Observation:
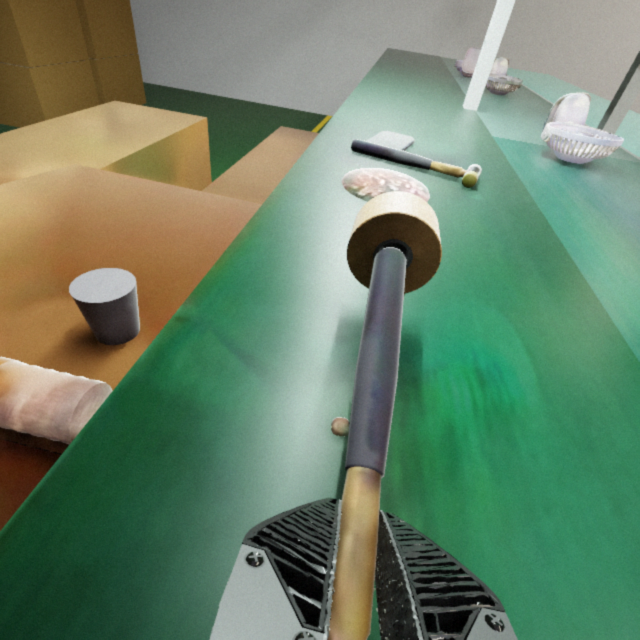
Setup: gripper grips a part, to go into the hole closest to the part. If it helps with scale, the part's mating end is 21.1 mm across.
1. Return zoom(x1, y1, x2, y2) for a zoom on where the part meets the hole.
zoom(300, 210, 460, 370)
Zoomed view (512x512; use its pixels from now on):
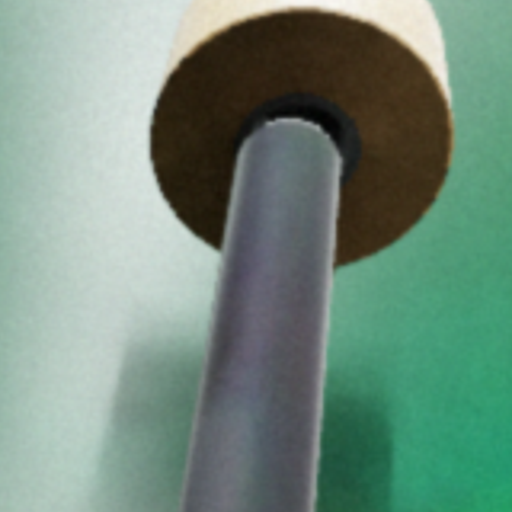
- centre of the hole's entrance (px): [297, 150]
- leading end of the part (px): [289, 152]
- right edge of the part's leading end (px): [335, 155]
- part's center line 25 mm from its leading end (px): [280, 230]
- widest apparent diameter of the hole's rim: 103 px
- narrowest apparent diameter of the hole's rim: 89 px
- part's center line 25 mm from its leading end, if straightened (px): [283, 216]
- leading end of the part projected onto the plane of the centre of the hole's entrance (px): [291, 135]
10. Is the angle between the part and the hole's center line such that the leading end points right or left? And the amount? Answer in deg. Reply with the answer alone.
1.1° right
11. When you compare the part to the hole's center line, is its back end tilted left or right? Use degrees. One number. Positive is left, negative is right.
1.1
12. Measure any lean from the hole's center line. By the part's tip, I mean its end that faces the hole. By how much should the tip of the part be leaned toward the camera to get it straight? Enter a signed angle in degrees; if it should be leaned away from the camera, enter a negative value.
-8.0°
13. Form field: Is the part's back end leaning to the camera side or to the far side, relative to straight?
The back end leans 8.0° to the far side.
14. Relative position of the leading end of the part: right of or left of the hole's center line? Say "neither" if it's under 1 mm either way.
left
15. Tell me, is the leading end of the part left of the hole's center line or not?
yes
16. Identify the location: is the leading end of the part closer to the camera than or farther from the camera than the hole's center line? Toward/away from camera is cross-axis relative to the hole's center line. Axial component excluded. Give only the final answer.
closer
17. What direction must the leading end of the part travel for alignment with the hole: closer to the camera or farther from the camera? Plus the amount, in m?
0.0037 m farther
